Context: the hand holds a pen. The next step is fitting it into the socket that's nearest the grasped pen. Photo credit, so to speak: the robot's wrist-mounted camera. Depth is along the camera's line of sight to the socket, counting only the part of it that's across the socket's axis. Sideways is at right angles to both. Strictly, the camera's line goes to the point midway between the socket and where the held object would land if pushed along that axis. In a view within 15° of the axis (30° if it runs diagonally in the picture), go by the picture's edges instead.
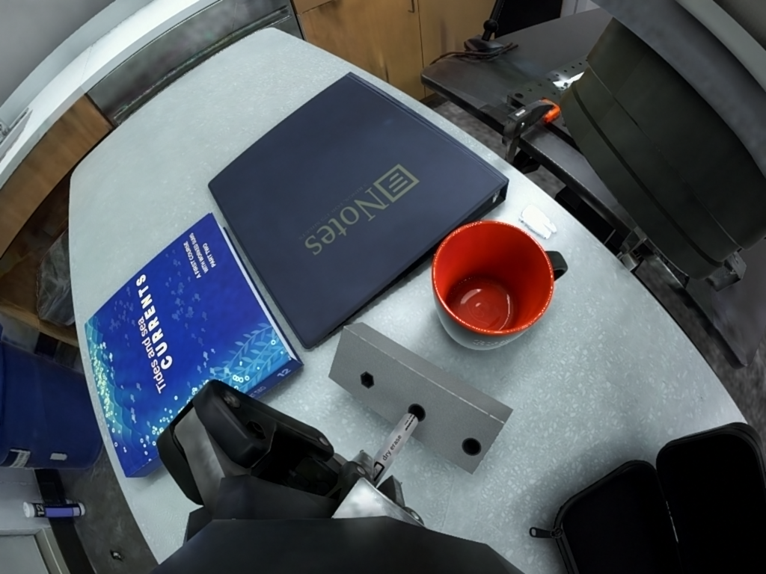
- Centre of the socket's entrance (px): [416, 412]
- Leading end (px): [410, 419]
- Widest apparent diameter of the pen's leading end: 16 px
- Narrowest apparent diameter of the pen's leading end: 12 px
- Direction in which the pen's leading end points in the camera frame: [0.43, -0.25, 0.87]
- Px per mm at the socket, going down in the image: 1.5
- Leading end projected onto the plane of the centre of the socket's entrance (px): [421, 411]
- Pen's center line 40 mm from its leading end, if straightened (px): [374, 445]
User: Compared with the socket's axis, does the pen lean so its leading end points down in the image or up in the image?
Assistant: Up
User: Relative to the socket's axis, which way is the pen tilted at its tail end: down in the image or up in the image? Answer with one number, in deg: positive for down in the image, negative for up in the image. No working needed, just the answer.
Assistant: 13
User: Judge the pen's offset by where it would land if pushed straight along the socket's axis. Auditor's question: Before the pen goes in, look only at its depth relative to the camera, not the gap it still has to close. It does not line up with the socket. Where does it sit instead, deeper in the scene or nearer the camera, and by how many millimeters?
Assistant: Nearer the camera, 4 mm
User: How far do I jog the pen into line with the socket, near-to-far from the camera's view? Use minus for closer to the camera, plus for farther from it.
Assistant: +4 mm
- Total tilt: 13°
